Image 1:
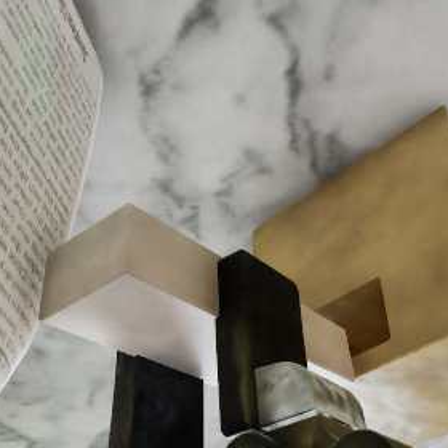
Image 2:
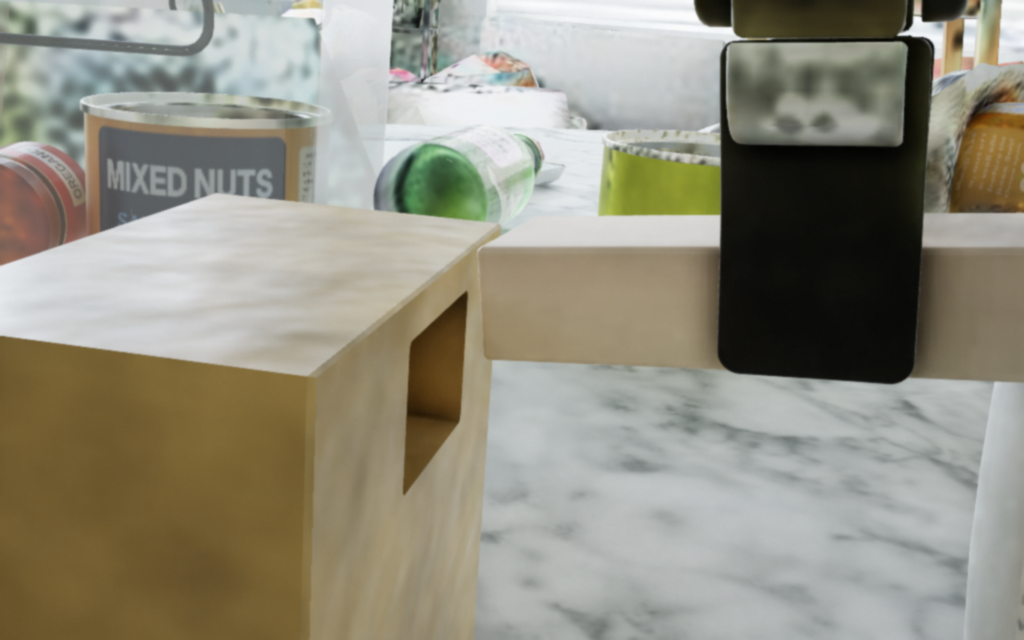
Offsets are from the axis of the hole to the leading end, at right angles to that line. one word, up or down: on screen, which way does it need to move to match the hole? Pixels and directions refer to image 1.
up
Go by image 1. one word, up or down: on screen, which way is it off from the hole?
down
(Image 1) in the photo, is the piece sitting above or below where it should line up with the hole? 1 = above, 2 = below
2
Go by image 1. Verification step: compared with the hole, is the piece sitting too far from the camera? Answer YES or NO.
NO
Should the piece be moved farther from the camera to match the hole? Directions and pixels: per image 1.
Yes
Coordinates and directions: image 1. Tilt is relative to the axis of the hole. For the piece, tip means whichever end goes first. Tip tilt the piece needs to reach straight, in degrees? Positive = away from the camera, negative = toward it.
-9.7°
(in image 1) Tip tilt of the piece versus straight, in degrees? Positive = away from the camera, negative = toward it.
+9.7°
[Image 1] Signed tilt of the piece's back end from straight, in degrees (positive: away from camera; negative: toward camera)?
-9.7°
